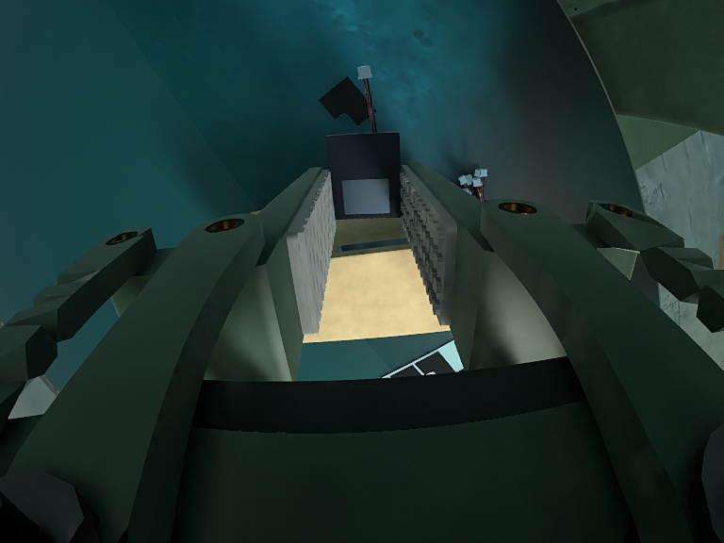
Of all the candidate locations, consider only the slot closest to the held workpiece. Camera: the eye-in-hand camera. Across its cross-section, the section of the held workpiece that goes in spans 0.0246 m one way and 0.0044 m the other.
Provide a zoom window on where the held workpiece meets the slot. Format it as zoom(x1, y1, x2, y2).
zoom(230, 0, 560, 330)
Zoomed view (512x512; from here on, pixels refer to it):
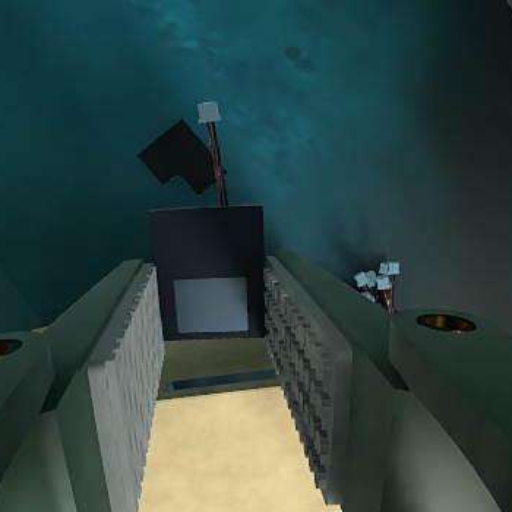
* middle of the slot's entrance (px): (221, 379)
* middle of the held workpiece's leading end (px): (213, 335)
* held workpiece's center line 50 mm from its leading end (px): (199, 118)
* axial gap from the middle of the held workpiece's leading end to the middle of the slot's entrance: 12.5 mm
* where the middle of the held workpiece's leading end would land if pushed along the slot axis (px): (222, 384)
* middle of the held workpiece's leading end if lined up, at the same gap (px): (213, 332)
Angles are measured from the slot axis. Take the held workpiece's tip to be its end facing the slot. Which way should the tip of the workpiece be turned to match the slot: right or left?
Right
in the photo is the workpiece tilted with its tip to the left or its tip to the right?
left
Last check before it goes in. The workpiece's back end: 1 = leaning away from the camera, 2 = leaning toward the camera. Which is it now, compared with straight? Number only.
2
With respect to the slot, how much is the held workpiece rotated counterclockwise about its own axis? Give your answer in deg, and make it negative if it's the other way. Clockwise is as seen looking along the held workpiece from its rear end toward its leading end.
0
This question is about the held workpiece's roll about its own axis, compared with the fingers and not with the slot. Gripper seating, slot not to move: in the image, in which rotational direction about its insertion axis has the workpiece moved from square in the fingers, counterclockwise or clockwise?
Clockwise
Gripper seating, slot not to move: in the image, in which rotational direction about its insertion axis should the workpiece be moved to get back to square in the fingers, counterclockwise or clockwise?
Counterclockwise
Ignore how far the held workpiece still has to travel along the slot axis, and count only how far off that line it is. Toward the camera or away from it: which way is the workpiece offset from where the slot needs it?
Toward
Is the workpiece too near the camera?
Yes
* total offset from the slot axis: 2.9 mm
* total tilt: 7 degrees
